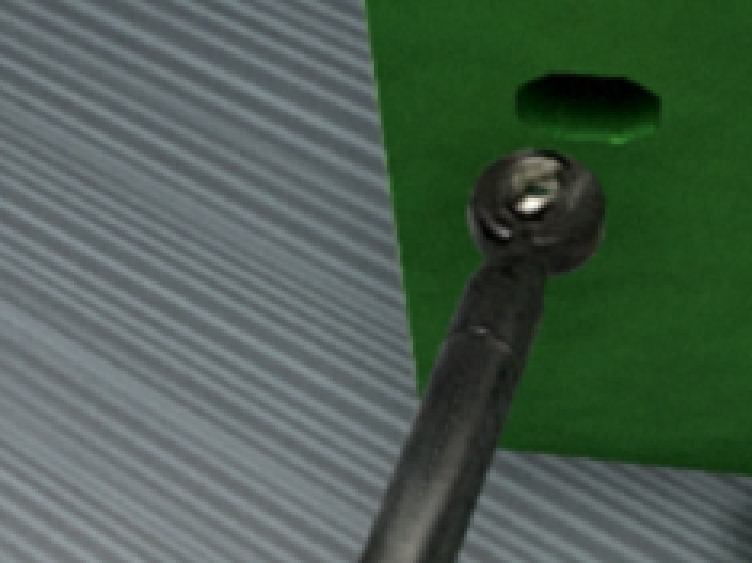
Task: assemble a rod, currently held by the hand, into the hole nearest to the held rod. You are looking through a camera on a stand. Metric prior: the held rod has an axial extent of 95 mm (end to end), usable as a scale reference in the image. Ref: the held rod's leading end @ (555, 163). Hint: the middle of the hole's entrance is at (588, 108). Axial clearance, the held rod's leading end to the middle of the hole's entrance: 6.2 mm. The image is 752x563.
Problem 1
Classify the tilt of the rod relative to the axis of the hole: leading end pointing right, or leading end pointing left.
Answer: Right

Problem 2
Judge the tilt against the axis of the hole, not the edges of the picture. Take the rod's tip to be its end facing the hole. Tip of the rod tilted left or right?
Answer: Right

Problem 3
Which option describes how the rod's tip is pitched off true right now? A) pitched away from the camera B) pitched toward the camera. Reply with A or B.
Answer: A

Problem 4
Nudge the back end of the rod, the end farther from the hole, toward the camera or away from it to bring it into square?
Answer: Away from it
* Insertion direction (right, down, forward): [0.18, -0.80, 0.57]
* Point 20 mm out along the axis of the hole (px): (559, 335)
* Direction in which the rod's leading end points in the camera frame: [0.34, -0.74, 0.58]
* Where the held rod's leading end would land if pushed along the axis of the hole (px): (564, 97)
